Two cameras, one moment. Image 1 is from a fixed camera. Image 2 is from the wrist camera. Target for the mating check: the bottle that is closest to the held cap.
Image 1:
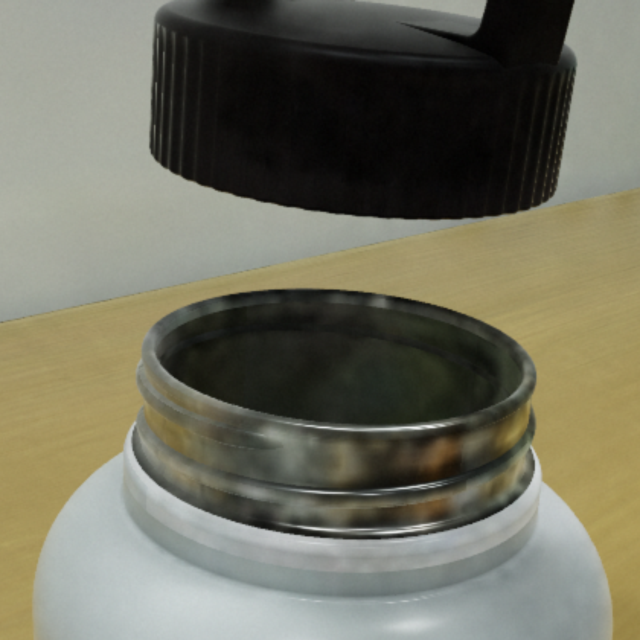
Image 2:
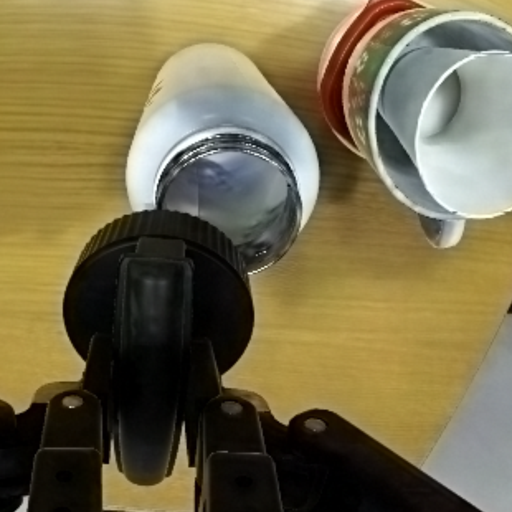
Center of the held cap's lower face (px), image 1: [354, 166]
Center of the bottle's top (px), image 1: [341, 348]
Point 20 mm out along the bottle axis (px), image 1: [352, 216]
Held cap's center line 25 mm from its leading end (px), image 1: [369, 13]
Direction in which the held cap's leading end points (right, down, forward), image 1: [-0.10, 0.93, 0.37]
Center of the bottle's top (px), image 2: [230, 217]
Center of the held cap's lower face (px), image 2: [161, 289]
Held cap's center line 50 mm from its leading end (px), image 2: [151, 376]
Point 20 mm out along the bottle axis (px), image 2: [233, 241]
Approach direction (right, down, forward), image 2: [0.07, -0.57, 0.82]
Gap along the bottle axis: 20.1 mm
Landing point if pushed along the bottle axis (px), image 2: [164, 263]
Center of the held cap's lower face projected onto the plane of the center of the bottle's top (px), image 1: [345, 280]
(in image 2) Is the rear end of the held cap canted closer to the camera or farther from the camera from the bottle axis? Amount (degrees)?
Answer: Closer, 1°
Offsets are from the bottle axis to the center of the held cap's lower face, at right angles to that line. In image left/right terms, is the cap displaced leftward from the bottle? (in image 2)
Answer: Yes
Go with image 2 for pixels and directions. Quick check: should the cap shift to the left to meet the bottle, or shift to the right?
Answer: It should shift to the right.
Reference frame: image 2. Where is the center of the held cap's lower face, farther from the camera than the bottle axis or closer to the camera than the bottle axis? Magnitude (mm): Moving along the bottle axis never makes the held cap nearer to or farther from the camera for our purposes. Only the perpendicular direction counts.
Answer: Farther, 20.9 mm
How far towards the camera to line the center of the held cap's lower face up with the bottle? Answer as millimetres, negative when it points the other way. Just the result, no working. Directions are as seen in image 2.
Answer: +20.9
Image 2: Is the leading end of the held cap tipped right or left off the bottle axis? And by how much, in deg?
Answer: 0°
